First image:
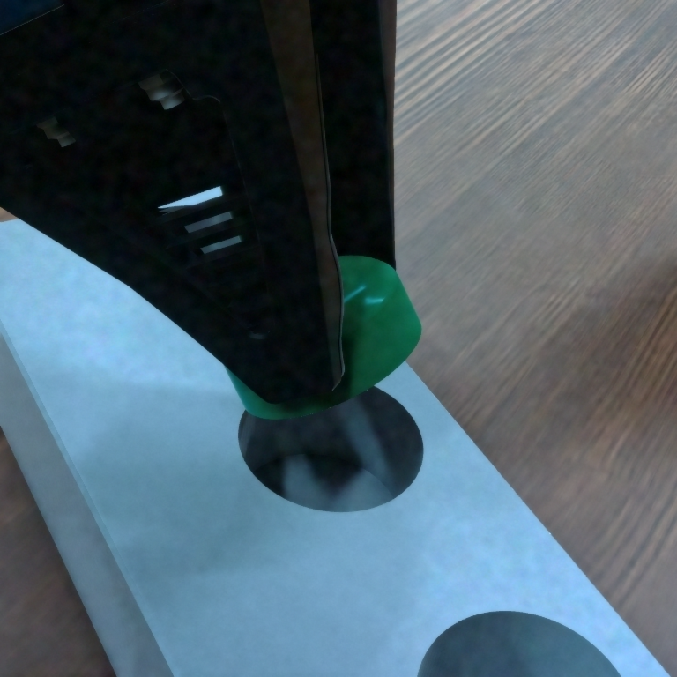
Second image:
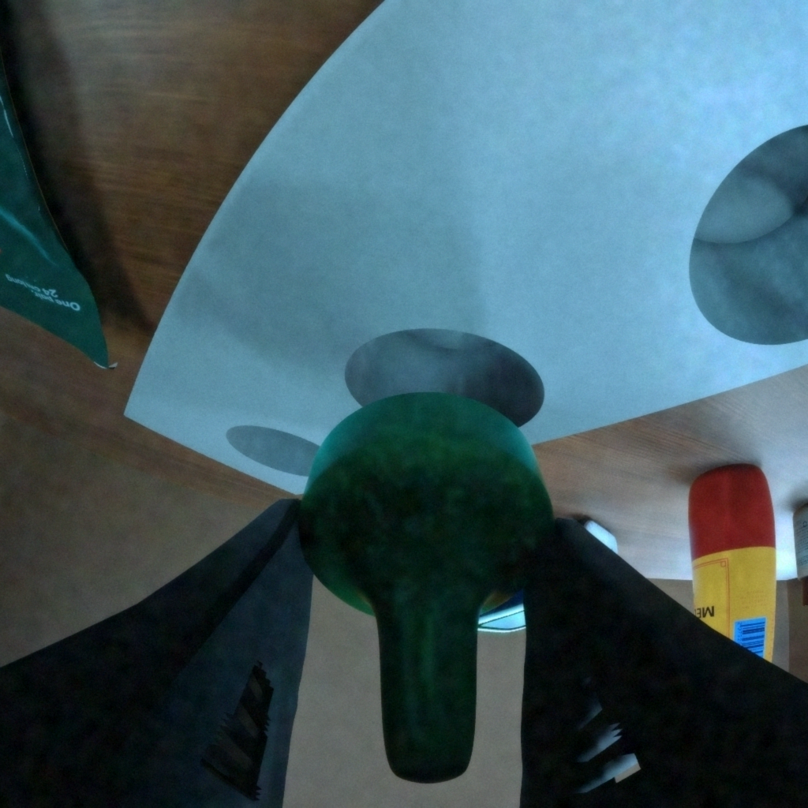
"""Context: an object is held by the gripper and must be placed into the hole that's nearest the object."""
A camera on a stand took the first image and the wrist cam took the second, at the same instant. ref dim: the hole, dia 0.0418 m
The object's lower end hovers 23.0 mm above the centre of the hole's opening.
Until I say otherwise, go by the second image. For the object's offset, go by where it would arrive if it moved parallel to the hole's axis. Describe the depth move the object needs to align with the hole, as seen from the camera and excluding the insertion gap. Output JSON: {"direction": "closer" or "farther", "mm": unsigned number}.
{"direction": "farther", "mm": 2.8}

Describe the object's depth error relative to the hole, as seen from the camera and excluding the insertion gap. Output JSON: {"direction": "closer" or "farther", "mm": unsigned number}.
{"direction": "closer", "mm": 2.8}
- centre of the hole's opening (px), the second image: (443, 394)
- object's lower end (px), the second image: (425, 496)
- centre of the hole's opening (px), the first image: (331, 438)

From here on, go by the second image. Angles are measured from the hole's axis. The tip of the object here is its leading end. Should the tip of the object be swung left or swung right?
It should be swung right.

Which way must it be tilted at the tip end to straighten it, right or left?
right
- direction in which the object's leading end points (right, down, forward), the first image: [0.40, 0.83, 0.39]
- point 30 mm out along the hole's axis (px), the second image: (422, 537)
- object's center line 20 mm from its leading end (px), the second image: (426, 584)
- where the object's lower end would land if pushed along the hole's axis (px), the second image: (441, 387)
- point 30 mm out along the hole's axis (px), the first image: (349, 339)
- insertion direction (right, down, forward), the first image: [-0.13, 0.74, 0.66]
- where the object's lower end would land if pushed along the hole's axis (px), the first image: (318, 436)

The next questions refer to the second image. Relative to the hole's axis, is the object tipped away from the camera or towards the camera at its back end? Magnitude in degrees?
34 degrees towards
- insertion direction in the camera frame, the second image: [0.16, -0.86, 0.49]
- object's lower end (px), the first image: (331, 362)

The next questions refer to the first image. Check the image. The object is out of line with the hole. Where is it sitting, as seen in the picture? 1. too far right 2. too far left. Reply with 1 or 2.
2

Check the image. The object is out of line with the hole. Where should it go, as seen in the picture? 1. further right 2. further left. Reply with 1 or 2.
1

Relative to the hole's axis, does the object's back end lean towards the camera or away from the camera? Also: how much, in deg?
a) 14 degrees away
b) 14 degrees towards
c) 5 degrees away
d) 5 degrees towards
a

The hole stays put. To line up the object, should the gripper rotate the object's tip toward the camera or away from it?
Rotate the tip 14° away from the camera.
